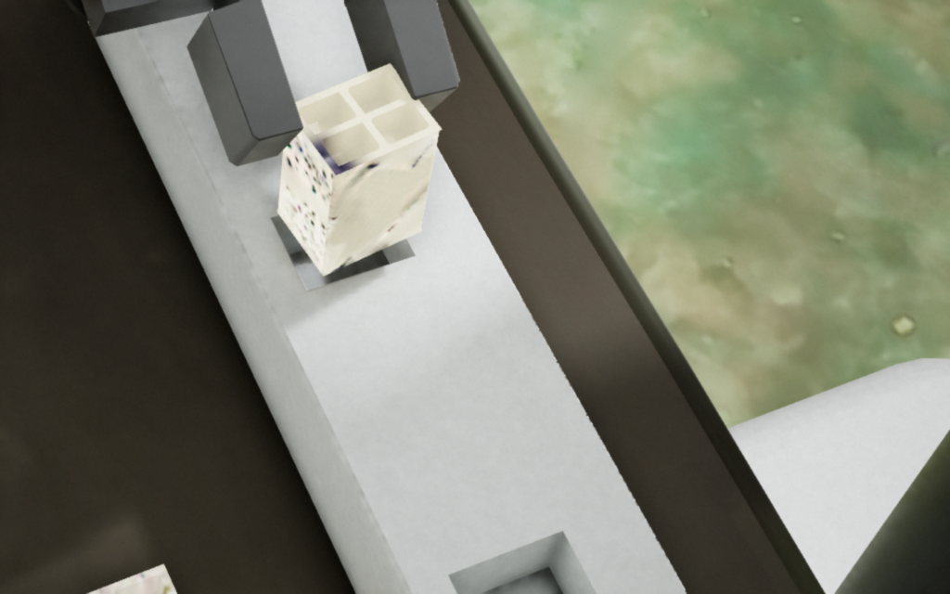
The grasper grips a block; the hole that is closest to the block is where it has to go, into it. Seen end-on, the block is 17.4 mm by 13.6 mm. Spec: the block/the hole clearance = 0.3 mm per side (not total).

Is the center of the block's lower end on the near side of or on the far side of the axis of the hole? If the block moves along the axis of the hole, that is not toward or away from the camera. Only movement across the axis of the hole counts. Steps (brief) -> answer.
Leading end at [349, 220], hole at [342, 236]
Gap along the axis ≈ 6.4 mm
Pushed straight in, it lands at [346, 245]
Its miss has a component of 7.6 px to the near side
Scale that way ≈ 5.38 px/mm
Offset = 7.6 / 5.38 = 1.4 mm
Answer: near side
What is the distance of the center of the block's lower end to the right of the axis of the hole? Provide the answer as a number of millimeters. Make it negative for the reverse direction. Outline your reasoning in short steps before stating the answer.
Leading end at [349, 220], hole at [342, 236]
Gap along the axis ≈ 6.4 mm
Pushed straight in, it lands at [346, 245]
Its miss has a component of 4.3 px right
Scale that way ≈ 6.58 px/mm
Offset = 4.3 / 6.58 = 0.7 mm
Answer: 0.7
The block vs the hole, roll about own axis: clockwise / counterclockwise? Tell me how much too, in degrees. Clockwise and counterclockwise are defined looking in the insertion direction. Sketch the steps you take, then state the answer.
Across its leading end, its midline runs from [299, 242] to [398, 198]
Matched to the hole, that would run from [295, 236] to [402, 204]
So it's rolled about 8° counterclockwise
Answer: counterclockwise, 8°
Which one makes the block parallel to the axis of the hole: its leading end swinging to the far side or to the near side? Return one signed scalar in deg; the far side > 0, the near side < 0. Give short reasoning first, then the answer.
If it were straight, the block would be seen about 36° from end-on
It's seen about 37° from end-on
Its upper end leans 37 - 36 = 1° to the far side, so its leading end points to the near side
Answer: 1
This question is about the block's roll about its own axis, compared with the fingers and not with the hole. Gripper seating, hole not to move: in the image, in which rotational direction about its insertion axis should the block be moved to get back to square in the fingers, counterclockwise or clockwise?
Clockwise
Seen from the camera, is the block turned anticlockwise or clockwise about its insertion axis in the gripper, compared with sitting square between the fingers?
Anticlockwise
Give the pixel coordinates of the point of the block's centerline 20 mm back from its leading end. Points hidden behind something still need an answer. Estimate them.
[361, 136]
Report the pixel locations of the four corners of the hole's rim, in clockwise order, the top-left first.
[270, 217], [377, 185], [415, 255], [306, 290]
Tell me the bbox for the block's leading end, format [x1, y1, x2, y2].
[275, 167, 422, 276]
